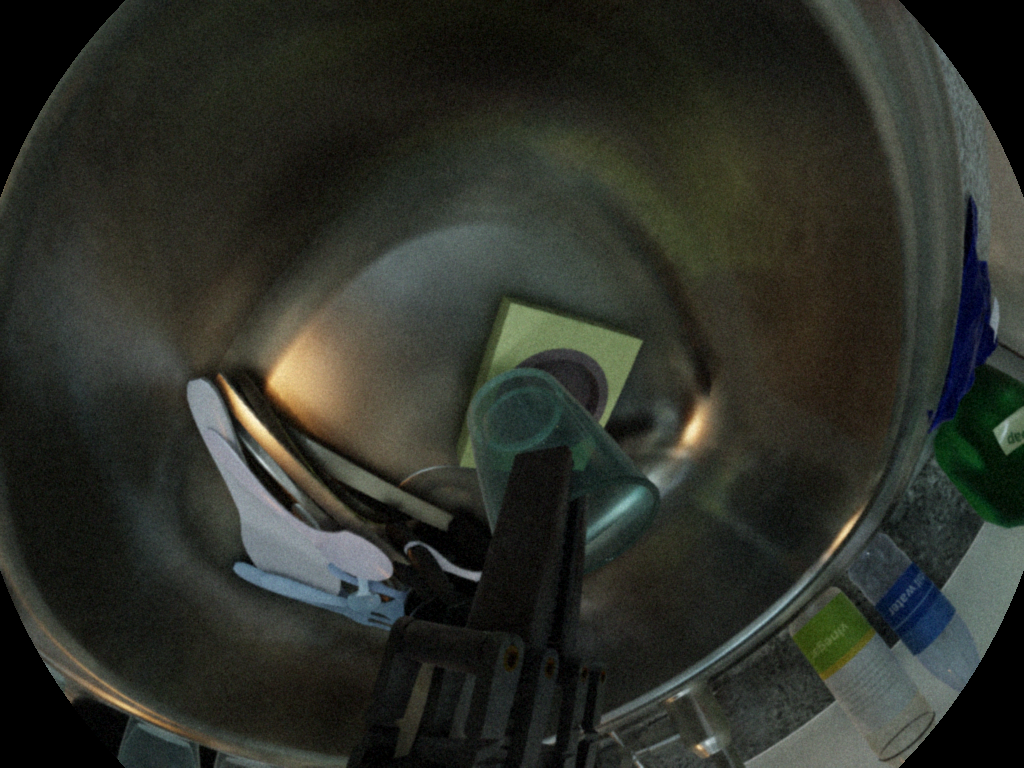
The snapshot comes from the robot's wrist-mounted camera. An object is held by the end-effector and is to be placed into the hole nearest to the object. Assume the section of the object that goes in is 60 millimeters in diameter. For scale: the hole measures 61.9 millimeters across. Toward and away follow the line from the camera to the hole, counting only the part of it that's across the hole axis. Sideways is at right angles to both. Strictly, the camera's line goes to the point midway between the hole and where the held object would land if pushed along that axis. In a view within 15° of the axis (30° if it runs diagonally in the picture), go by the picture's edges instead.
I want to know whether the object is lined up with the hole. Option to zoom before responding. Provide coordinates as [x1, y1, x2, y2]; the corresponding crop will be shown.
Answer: [320, 340, 620, 640]
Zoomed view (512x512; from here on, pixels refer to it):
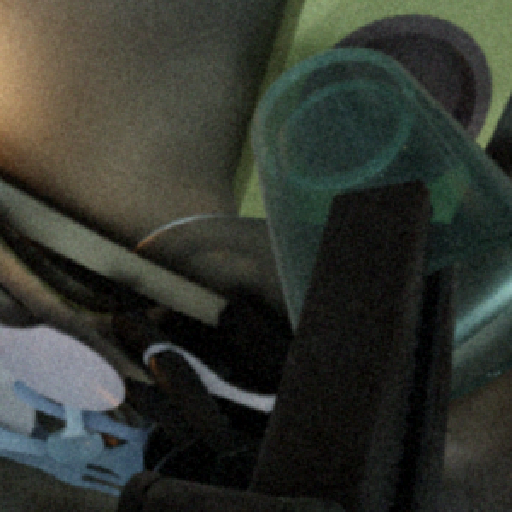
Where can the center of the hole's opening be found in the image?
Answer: (398, 112)
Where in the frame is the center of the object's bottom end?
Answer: (334, 119)
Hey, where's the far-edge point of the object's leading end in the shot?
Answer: (366, 168)
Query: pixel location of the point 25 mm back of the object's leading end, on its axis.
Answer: (359, 167)
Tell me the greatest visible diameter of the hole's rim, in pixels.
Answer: 173 px
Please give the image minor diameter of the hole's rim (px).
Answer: 138 px
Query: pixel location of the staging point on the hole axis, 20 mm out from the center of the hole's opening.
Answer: (418, 142)
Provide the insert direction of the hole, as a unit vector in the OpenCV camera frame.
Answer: [-0.25, -0.44, 0.86]
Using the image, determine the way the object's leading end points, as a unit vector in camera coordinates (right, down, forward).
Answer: [-0.30, -0.54, 0.79]
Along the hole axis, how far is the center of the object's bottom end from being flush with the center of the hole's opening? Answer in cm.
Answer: 0.59 cm
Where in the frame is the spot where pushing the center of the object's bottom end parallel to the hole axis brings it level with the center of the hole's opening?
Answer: (330, 110)
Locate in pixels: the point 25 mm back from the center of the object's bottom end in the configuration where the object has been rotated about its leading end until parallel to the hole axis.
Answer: (355, 160)
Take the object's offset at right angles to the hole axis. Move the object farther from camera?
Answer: Yes
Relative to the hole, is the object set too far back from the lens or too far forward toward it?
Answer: Too far forward toward the lens, 15.7 mm.
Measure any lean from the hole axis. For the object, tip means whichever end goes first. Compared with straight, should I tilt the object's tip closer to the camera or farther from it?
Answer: Farther from the camera.
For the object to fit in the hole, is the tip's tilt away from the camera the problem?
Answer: No
